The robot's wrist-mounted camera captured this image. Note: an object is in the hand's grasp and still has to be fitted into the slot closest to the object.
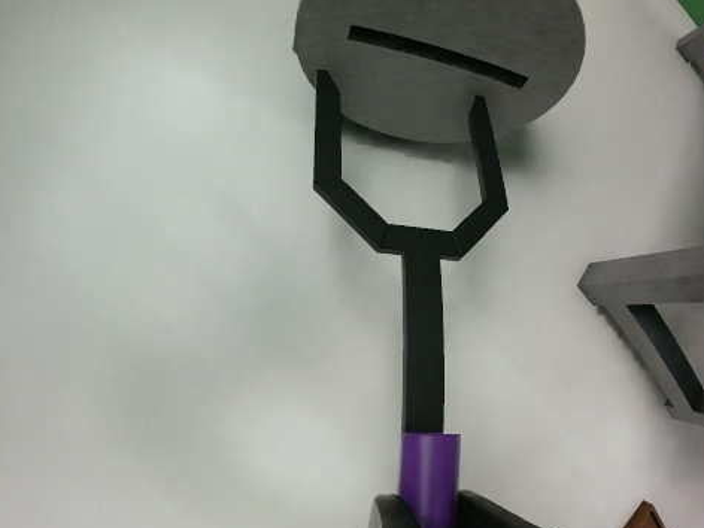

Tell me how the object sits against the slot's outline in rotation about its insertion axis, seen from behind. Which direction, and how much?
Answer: Counterclockwise, 3 degrees

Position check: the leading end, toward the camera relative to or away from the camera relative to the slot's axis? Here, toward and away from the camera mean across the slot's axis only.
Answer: away

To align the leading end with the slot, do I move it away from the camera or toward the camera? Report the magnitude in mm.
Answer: toward, 11.4 mm

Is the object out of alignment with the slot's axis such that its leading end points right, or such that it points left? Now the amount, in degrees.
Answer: left, 4°
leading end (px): [403, 83]
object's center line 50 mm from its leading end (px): [415, 187]
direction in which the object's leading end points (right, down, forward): [0.07, -0.96, 0.27]
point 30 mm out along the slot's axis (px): [451, 112]
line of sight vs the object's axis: 45°
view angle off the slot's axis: 41°
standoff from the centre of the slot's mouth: 3.6 mm
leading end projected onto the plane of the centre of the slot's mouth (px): [403, 77]
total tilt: 4°
